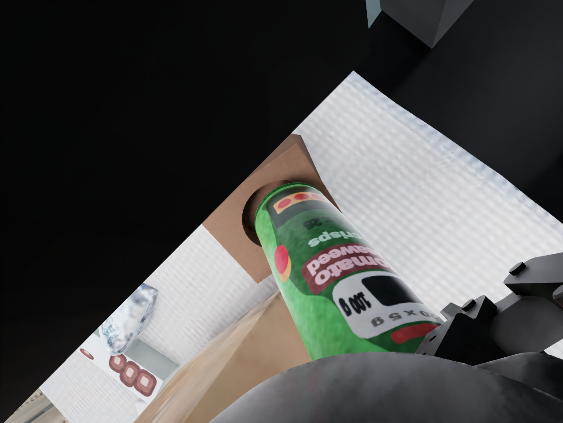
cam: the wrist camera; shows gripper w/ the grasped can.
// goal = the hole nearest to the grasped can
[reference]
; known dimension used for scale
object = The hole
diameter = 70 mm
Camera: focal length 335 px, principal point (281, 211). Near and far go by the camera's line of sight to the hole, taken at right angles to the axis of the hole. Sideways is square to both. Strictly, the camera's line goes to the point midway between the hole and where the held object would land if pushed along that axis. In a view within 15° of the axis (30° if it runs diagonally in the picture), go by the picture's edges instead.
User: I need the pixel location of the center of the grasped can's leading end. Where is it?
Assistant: (291, 217)

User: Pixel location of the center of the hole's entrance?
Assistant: (280, 216)

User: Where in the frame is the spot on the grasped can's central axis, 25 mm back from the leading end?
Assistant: (300, 230)

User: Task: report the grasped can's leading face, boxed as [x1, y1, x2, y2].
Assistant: [254, 181, 327, 250]

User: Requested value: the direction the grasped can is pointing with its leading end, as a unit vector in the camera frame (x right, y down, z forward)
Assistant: [-0.25, -0.41, 0.88]

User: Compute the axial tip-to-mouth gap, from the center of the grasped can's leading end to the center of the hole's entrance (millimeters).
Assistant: 13.4

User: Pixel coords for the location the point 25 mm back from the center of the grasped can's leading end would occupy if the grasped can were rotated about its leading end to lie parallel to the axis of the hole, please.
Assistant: (300, 230)

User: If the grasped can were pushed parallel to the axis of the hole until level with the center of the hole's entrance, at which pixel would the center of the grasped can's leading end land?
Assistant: (287, 211)

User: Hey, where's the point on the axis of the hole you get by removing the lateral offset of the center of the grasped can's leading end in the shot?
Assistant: (283, 222)

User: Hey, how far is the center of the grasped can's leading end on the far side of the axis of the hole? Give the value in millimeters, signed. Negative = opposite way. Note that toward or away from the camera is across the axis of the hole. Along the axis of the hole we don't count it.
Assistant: -0.1

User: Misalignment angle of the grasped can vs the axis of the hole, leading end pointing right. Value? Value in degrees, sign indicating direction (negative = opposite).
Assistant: 0

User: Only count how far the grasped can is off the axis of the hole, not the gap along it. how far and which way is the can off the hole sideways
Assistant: 8.4 mm right

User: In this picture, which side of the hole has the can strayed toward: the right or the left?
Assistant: It has strayed toward the right.
